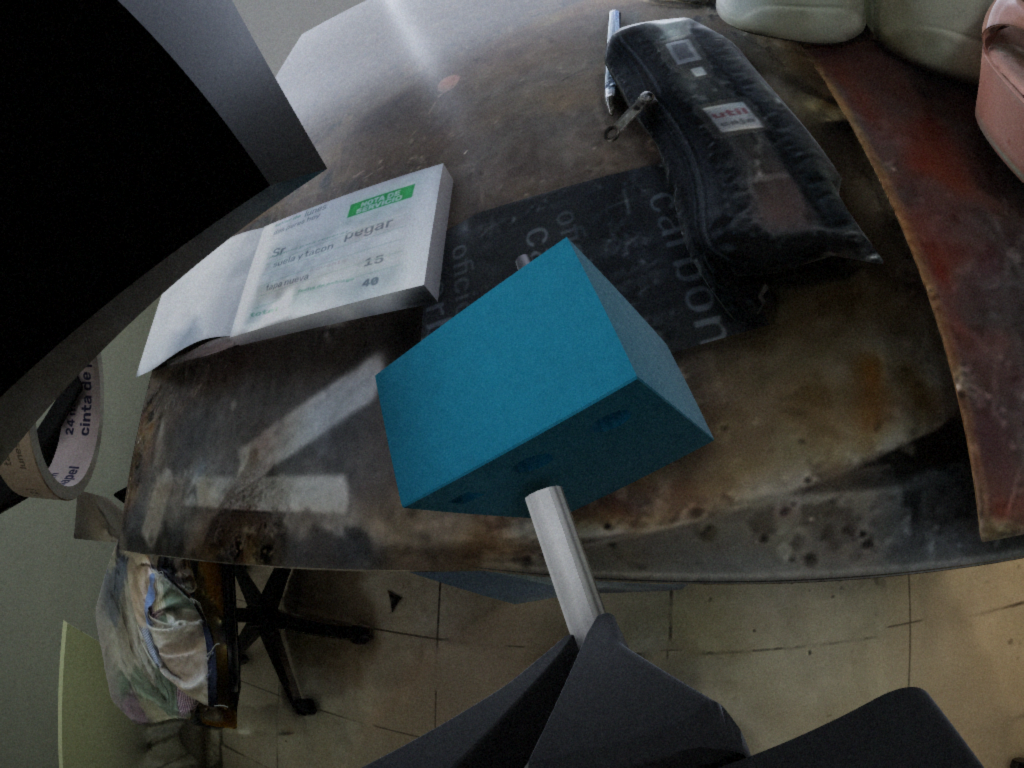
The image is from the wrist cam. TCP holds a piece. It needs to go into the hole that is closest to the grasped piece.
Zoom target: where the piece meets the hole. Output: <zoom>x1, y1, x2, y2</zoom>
<zoom>440, 390, 670, 620</zoom>
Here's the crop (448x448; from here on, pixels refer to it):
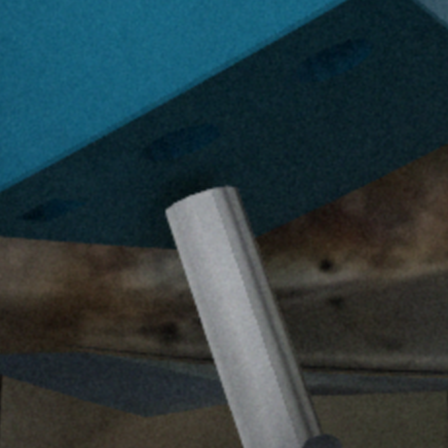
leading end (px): (201, 201)
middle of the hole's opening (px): (181, 143)
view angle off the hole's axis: 72°
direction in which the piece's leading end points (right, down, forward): [-0.29, -0.84, 0.45]
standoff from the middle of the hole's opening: 8 mm
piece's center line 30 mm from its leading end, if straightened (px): (275, 418)
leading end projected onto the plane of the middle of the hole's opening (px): (183, 149)
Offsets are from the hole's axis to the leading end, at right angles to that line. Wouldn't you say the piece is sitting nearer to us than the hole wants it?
No
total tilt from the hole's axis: 1°
